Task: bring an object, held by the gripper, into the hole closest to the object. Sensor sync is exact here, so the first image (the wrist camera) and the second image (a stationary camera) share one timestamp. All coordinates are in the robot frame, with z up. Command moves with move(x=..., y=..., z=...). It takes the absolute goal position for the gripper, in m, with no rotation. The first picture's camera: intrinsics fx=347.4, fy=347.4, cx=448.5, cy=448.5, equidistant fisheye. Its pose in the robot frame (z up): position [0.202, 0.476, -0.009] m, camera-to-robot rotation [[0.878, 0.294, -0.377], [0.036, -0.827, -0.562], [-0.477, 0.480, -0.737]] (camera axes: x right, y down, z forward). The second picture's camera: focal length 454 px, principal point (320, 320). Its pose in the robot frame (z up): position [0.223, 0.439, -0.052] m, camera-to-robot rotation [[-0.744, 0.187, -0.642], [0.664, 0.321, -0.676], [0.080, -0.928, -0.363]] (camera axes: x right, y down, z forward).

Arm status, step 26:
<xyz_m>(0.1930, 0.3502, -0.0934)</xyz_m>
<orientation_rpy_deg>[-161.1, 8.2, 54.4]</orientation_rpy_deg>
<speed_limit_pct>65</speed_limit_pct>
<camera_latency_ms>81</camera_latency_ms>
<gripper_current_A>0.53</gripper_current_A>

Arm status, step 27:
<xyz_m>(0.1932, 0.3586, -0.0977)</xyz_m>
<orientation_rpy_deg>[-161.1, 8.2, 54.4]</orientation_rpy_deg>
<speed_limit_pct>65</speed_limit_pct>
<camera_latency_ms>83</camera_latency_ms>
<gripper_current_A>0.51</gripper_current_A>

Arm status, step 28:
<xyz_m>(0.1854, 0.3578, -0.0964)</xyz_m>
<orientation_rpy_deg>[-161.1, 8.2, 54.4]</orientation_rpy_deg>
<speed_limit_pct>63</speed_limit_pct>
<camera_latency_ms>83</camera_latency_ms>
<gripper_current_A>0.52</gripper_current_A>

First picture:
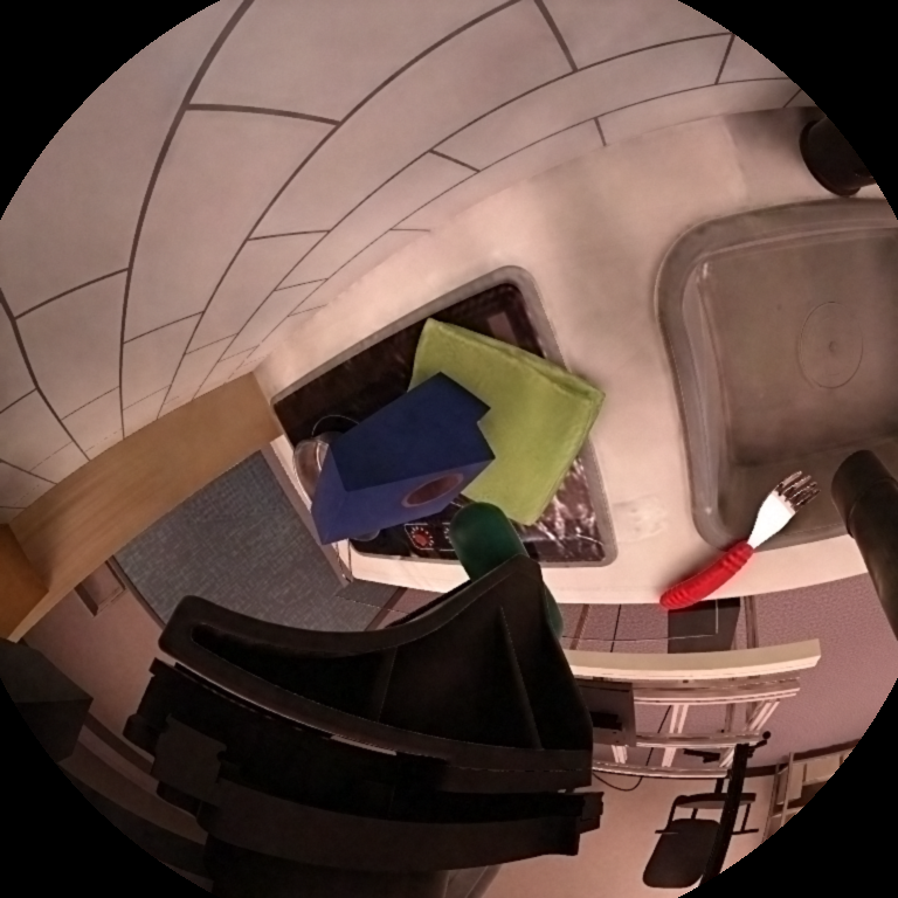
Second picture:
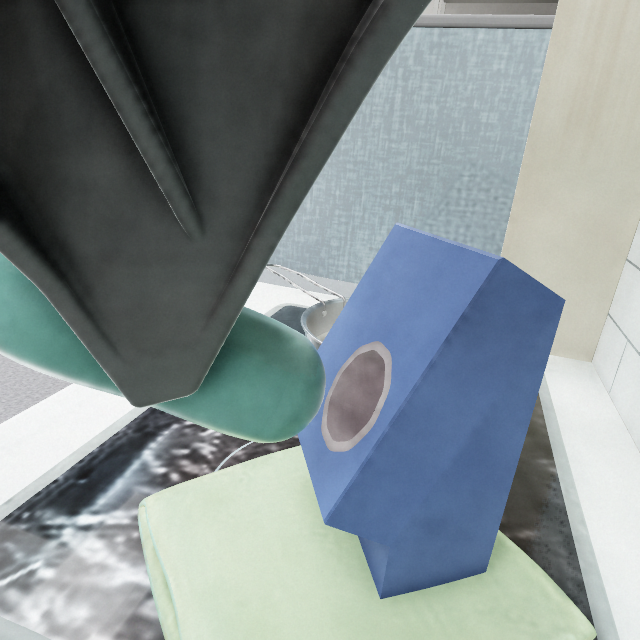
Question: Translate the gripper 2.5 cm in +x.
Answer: move(x=0.2104, y=0.3578, z=-0.0964)

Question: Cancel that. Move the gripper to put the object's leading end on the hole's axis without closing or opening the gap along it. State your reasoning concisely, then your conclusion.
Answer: Now at (0.1854, 0.3578, -0.0964)
Move by (-0.0085, -0.0152, -0.0013)
x: 0.1854 - 0.0085 = 0.1769
y: 0.3578 - 0.0152 = 0.3426
z: -0.0964 - 0.0013 = -0.0977
So: move(x=0.1769, y=0.3426, z=-0.0977)
